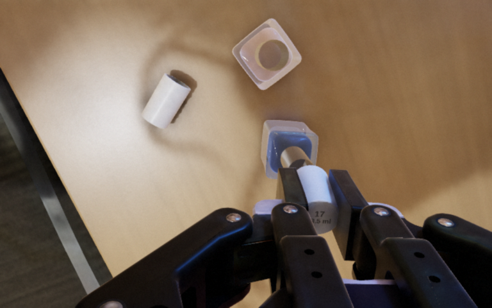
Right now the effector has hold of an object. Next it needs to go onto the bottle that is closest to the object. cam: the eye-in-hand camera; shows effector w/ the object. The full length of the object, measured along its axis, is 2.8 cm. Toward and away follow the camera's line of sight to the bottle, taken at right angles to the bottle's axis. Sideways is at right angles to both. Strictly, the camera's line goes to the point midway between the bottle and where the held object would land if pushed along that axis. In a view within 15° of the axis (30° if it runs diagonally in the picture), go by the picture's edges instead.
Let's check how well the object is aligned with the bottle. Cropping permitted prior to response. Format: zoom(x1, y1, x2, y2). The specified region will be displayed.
zoom(260, 140, 370, 250)
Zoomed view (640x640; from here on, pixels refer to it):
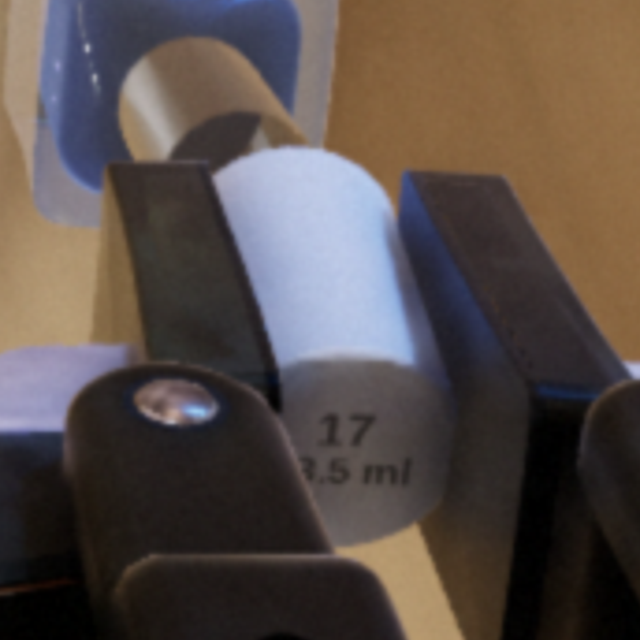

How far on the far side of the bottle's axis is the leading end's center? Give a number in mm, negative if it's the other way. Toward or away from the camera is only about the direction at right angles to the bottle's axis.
4

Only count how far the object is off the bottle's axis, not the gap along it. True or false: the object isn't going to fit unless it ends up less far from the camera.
True

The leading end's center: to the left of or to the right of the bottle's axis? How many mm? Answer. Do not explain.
right, 1 mm

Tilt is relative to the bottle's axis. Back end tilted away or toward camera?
away

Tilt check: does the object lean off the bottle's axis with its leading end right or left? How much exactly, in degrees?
right, 9 degrees

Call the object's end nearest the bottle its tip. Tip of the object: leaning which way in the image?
Right

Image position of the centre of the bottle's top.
[240, 190]

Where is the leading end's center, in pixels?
[285, 243]

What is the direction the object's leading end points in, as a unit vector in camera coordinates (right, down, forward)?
[0.00, -0.45, 0.89]

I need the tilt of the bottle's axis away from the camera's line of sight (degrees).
20 degrees
